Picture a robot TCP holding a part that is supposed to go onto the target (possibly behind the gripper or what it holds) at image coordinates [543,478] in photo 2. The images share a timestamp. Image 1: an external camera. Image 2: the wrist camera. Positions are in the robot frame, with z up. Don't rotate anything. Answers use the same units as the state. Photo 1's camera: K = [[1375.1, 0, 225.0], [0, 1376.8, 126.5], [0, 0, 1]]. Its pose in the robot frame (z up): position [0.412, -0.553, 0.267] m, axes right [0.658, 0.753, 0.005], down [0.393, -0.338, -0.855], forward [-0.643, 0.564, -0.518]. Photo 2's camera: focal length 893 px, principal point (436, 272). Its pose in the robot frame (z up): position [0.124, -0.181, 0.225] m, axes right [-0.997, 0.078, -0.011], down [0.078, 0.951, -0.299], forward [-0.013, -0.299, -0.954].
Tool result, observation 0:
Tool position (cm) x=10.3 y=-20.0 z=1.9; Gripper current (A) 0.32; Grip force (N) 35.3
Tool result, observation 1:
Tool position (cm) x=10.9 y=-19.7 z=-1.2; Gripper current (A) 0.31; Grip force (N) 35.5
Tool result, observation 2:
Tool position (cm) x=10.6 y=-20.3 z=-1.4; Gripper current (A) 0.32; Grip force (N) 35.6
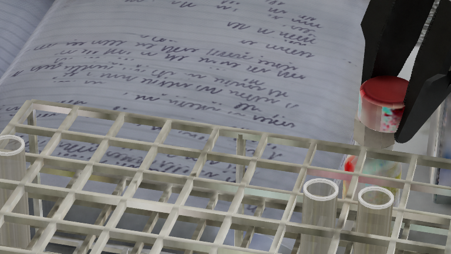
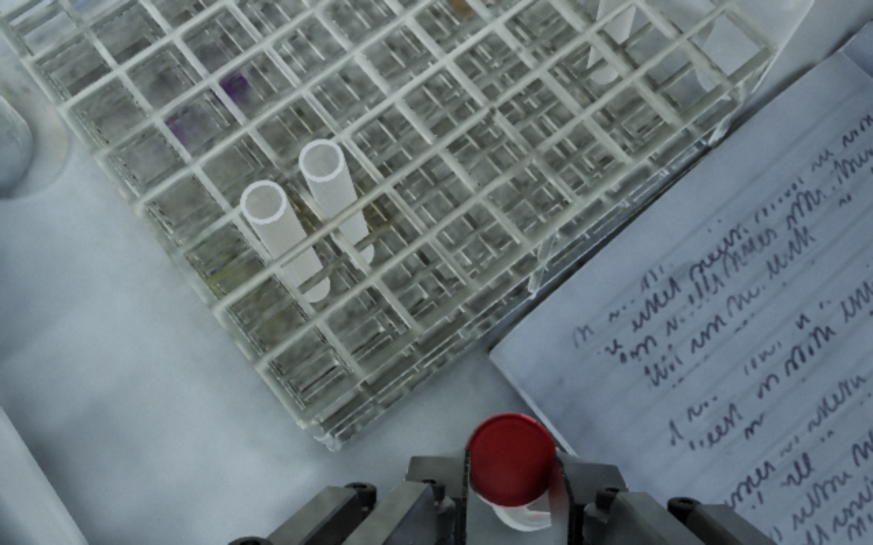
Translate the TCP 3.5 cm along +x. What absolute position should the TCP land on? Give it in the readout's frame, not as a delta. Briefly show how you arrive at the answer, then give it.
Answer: Now at x=10.6 y=-20.3 z=-1.4
Move by x=3.5 y=0.0 z=0.0
x: 10.6 + 3.5 = 14.1
y: -20.3 + 0.0 = -20.3
z: -1.4 + 0.0 = -1.4
So: x=14.1 y=-20.3 z=-1.4
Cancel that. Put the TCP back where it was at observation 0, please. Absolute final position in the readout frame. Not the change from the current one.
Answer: x=10.3 y=-20.0 z=1.9
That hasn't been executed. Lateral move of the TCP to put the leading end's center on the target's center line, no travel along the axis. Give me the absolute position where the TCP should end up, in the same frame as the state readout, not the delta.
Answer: x=9.7 y=-19.9 z=-1.4
